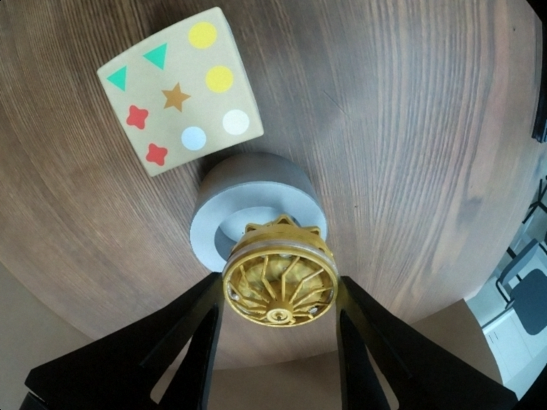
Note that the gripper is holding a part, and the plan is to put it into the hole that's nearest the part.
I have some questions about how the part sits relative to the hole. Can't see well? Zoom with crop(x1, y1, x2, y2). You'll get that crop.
crop(130, 150, 360, 380)
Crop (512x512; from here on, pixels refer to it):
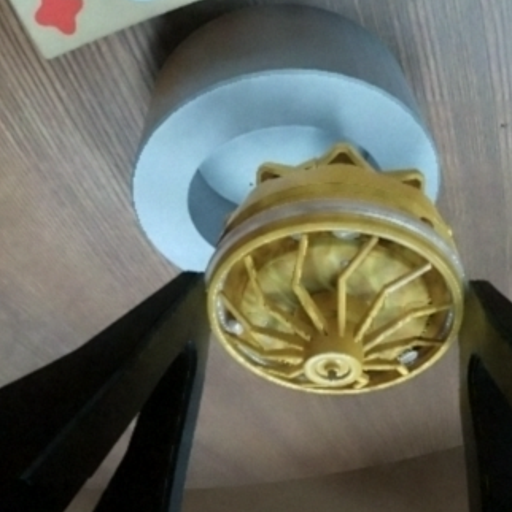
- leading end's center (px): [337, 240]
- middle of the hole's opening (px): [287, 206]
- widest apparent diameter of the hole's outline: 200 px
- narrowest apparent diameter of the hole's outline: 141 px
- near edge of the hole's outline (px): [274, 126]
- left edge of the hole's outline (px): [189, 217]
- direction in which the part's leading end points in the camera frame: [0.05, -0.44, 0.89]

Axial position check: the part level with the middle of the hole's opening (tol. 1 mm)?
no
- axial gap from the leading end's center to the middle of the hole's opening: 20 mm
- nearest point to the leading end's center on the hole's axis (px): [293, 266]
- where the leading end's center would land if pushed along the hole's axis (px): [326, 180]

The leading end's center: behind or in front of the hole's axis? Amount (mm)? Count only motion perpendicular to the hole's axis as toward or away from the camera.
in front, 8 mm

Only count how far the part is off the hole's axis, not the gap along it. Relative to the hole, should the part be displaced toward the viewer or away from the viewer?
Away from the viewer

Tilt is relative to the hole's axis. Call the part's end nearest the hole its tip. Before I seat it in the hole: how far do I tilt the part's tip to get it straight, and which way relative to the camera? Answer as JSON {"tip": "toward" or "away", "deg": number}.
{"tip": "toward", "deg": 11}
